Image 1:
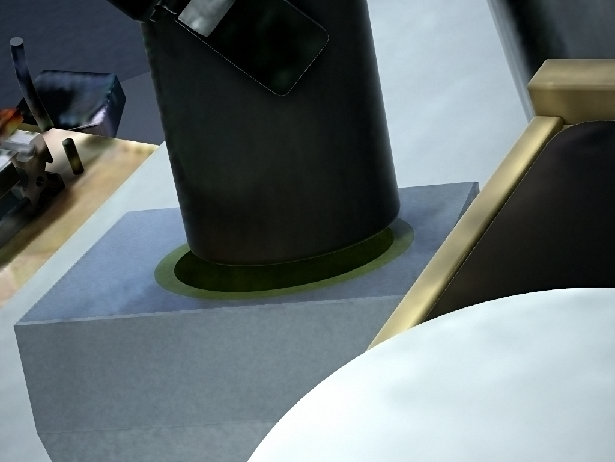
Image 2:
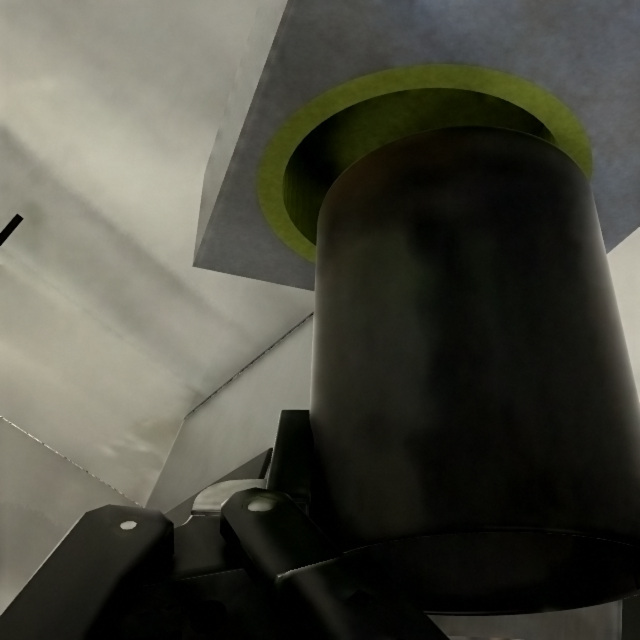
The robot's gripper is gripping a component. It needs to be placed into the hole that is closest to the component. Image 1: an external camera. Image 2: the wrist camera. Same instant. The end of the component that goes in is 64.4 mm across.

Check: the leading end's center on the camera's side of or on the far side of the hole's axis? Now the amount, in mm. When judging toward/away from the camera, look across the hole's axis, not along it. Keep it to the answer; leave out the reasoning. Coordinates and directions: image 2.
far side, 6.0 mm

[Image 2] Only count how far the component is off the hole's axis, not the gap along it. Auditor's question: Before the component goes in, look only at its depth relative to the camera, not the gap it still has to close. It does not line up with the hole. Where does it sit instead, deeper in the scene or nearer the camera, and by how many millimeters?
Deeper in the scene, 6.0 mm

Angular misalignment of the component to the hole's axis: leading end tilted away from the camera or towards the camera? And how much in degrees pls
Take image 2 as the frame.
away, 1°

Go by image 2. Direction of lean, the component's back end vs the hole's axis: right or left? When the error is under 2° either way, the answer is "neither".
neither
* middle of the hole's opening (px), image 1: [283, 252]
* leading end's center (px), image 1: [295, 230]
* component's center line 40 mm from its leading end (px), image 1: [270, 101]
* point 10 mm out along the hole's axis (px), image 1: [278, 219]
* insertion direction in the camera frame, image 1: [0.16, 0.94, 0.30]
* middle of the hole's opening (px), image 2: [420, 194]
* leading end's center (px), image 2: [451, 219]
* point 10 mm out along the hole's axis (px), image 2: [422, 228]
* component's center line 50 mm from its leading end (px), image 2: [468, 412]
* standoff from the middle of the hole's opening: 3.4 mm
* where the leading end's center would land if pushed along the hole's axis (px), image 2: [450, 207]
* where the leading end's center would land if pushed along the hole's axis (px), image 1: [297, 241]

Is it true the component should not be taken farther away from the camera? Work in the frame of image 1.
Yes

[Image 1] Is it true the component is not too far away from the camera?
No
